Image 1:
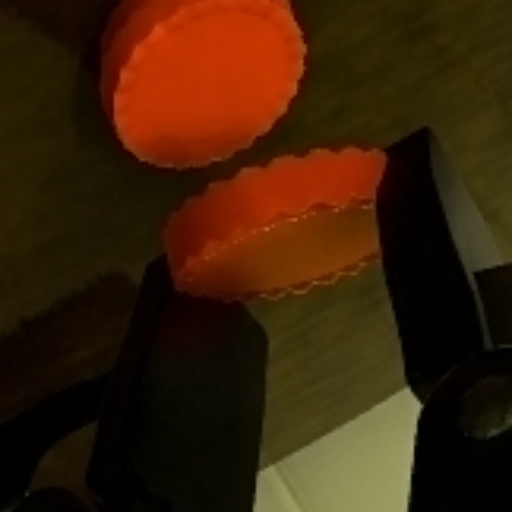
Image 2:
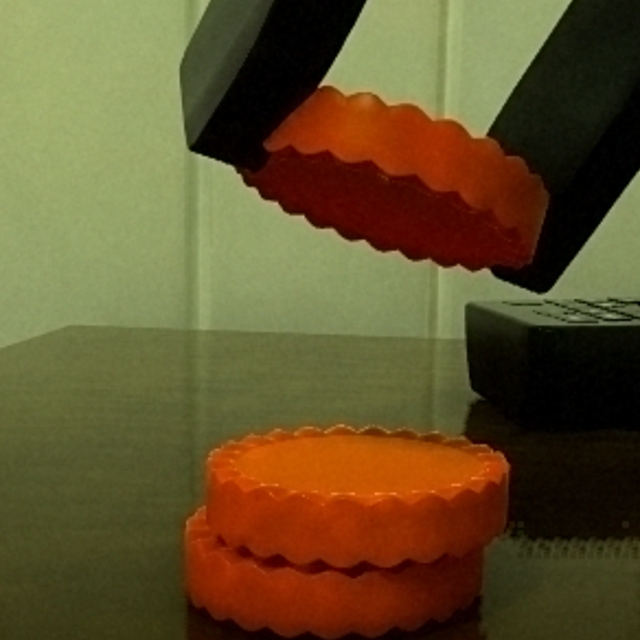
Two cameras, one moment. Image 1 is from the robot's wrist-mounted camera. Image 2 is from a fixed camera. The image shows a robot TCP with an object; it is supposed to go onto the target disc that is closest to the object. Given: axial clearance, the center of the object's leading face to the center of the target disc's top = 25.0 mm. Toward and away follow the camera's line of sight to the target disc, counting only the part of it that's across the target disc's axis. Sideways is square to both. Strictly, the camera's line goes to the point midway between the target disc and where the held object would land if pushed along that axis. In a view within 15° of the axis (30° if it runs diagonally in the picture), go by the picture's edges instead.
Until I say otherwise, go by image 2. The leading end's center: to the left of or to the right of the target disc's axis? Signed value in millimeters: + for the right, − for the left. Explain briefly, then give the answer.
Leading end at [384, 219], target disc at [360, 456]
Gap along the axis ≈ 25.0 mm
Pushed straight on, it lands at [377, 456]
Its miss has a component of 16.4 px to the right
Scale that way ≈ 9.41 px/mm
Offset = 16.4 / 9.41 = 1.7 mm
=> 1.7

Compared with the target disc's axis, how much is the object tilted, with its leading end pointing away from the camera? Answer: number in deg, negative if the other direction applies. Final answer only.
-15
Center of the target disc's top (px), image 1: [214, 89]
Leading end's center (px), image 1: [286, 209]
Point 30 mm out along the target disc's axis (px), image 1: [318, 229]
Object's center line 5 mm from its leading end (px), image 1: [297, 245]
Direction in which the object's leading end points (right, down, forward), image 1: [-0.26, -0.81, 0.52]
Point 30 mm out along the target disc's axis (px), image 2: [368, 169]
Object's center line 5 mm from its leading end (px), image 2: [398, 174]
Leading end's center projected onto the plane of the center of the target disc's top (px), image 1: [204, 95]

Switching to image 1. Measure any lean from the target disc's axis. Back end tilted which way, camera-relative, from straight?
Away from the camera.

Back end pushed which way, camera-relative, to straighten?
Toward the camera.
